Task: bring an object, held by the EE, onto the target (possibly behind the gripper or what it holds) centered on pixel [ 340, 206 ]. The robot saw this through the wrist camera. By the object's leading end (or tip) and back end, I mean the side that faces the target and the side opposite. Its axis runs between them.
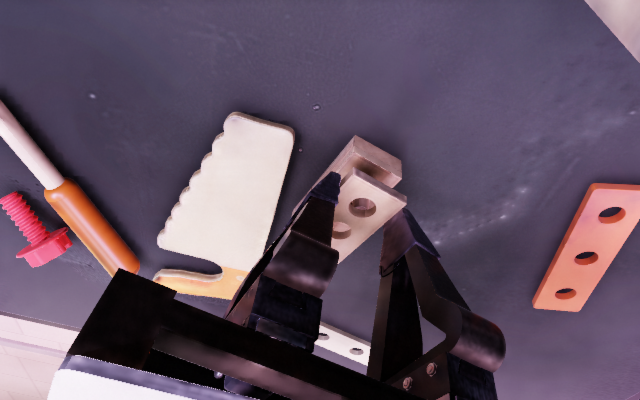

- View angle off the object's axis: 47 degrees
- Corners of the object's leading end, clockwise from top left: (353, 166), (406, 196), (326, 267), (280, 246)
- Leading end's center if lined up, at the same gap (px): (336, 235)
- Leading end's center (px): (338, 223)

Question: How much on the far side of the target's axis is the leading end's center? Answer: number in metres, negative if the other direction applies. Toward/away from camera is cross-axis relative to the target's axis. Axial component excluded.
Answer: -0.0091

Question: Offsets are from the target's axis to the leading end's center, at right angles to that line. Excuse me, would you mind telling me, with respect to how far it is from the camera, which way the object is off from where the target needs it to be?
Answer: Too near the camera

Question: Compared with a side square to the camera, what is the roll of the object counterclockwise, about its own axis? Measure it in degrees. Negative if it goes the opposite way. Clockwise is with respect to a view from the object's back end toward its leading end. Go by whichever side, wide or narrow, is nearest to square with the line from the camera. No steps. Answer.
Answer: -28
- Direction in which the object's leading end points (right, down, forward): [0.13, -0.69, 0.71]
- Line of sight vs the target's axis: 44 degrees

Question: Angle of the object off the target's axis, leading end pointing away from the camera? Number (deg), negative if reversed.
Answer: -1
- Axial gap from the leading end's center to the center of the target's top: 0.0217 m
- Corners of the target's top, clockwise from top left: (353, 150), (402, 179), (329, 250), (286, 229)
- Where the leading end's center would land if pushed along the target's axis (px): (342, 193)
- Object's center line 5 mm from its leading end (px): (337, 231)
